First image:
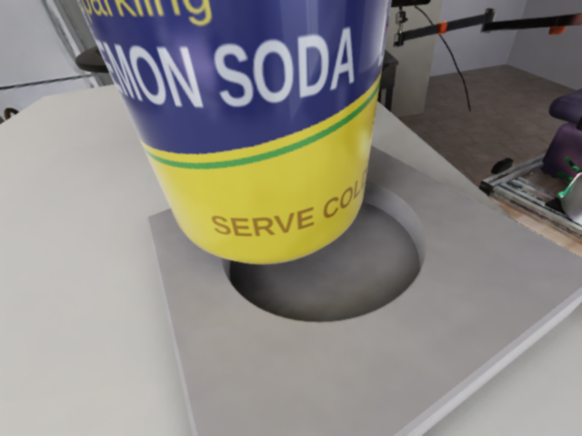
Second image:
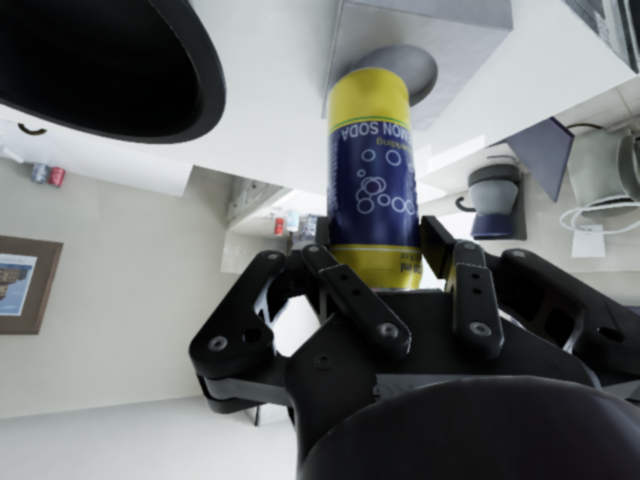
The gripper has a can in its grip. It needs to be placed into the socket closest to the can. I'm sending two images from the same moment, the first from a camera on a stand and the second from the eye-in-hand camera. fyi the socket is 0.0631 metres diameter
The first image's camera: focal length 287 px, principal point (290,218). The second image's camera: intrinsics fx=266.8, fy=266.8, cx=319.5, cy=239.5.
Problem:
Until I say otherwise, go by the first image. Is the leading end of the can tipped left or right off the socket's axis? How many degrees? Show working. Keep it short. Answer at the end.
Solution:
Leading end at (271,206)
50 mm back along its center line: (248,33)
If it were straight, that would be at (234,33)
The difference has a component of 14.4 px right
At about 4.51 px/mm, that's 14.4 / 4.51 = 3.2 mm
Its back end leans asin(3.2 / 50) = 4° that way, so its leading end points left
Final answer: 4° left
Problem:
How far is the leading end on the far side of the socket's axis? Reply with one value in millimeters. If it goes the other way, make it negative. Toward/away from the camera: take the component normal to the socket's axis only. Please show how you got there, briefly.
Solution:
The first image: leading end at (271,206), socket at (318,229)
The second image: leading end at (366,95), socket at (390,84)
Let g be the gap along the axis, d the offset away from the first image's camera, and s the offset to the right in the first image
s ≈ -14.1 mm
In the first image it looks 9.1 mm out along the axis: 0.72 g + 0.69 d + 0.07 s = 9.1
In the second image it looks 5.4 mm out along the axis: 0.75 g - 0.45 d - 0.48 s = 5.4
Solving: g = 4.3 mm, d = 10.2 mm
Final answer: 10.2
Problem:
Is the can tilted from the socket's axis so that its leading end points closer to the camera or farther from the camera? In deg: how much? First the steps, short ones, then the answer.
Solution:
If it were straight, the can would be seen about 52° from end-on
It's seen about 50° from end-on
Its back end leans 52 - 50 = 2° closer to the camera, so its leading end points farther from the camera
Final answer: 2° farther
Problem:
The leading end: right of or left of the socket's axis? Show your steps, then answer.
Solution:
Leading end at (271,206), socket at (318,229)
Gap along the axis ≈ 4.3 mm
Pushed straight in, it lands at (273,216)
Its miss has a component of 42.2 px left
Scale that way ≈ 3.0 px/mm
Offset = 42.2 / 3.0 = 14.1 mm
Final answer: Left
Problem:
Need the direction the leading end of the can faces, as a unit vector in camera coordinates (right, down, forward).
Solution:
[0.06, 0.74, 0.68]
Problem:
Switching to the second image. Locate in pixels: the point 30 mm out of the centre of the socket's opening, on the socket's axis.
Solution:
(389,121)
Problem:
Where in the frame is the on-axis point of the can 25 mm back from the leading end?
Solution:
(367,124)
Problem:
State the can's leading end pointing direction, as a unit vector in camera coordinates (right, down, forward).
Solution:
[0.01, -0.97, 0.24]
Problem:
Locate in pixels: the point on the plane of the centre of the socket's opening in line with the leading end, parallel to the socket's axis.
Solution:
(366,90)
